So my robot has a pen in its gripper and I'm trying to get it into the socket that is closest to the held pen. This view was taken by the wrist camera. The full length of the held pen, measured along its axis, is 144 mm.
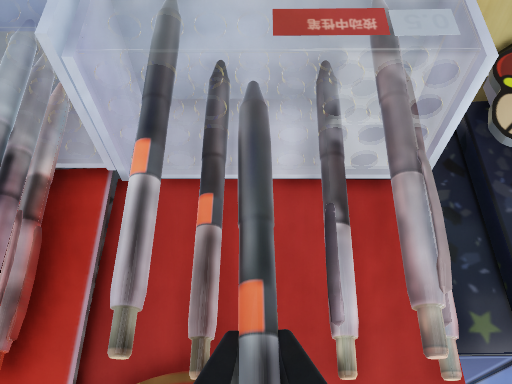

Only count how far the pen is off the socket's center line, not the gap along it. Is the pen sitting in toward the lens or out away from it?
in
